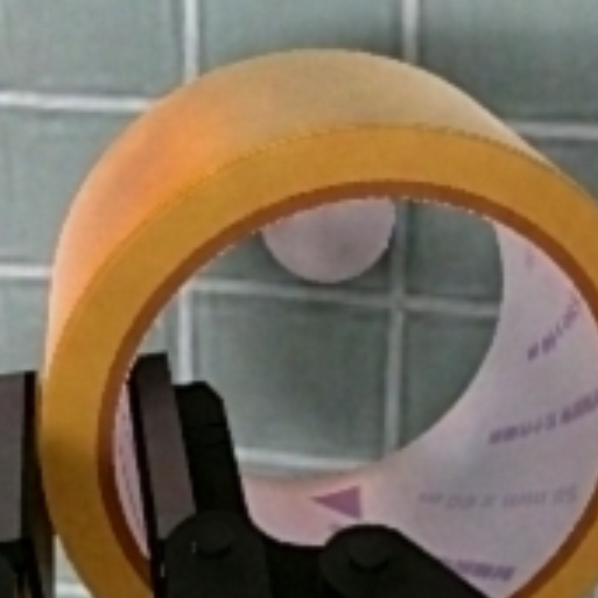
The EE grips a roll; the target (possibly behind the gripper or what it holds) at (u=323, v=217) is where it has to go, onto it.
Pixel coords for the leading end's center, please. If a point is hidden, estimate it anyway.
x=311, y=300

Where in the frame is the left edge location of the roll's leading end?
x=51, y=322

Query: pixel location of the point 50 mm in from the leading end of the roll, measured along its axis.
x=364, y=426

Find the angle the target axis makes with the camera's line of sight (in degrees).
14°

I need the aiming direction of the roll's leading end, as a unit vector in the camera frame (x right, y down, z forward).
[-0.16, -0.31, 0.94]

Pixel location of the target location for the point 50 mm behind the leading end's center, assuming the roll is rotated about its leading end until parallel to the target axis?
x=250, y=383

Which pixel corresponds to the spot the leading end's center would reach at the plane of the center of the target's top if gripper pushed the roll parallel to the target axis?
x=339, y=262

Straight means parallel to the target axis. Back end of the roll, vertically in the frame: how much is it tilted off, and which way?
8°, down

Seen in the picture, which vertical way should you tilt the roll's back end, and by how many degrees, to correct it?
Up, 8°

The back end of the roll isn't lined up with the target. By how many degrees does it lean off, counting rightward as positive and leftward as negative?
+19°

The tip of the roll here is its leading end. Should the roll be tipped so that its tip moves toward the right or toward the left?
Its tip should move toward the right.

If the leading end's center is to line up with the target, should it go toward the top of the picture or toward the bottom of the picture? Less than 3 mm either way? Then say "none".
Up

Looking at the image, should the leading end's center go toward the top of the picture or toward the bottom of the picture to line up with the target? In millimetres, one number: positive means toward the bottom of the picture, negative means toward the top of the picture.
-9.6

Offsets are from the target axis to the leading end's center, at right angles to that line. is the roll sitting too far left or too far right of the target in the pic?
too far right

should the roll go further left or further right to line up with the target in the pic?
further left

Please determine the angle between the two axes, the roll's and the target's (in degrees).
21°
